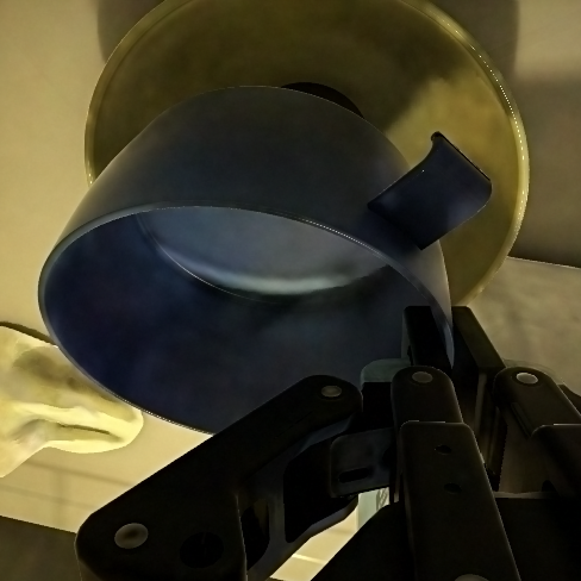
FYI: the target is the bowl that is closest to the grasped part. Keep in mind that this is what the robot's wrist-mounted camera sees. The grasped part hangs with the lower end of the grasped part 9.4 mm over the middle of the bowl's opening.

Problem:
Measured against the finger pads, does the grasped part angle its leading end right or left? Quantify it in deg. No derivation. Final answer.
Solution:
Right, 5°

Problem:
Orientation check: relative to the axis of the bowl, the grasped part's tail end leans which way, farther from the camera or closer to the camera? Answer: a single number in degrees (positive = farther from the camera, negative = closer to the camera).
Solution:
10

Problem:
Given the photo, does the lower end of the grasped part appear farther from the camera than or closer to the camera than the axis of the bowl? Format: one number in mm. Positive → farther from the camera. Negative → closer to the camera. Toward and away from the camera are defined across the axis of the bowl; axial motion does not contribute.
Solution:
-0.9

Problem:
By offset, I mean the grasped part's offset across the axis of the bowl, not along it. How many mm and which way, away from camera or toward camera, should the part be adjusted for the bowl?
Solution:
0.9 mm away from the camera.

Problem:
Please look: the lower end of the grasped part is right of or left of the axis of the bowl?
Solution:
Left

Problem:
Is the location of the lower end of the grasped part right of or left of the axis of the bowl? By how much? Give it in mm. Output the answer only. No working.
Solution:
Left, 7.3 mm

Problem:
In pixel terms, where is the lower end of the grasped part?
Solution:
[274, 213]

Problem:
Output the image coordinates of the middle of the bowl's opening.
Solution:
[299, 205]

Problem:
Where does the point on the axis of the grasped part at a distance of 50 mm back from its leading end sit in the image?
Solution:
[246, 344]

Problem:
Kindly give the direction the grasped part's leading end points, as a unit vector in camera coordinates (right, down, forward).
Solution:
[0.12, -0.78, 0.62]

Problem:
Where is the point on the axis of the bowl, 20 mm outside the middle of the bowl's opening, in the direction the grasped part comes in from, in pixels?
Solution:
[292, 240]

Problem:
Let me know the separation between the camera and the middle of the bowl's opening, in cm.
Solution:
20.5 cm

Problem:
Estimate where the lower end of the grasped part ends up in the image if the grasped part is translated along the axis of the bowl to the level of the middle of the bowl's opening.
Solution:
[278, 197]

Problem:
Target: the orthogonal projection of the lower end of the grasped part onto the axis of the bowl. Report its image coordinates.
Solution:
[296, 221]
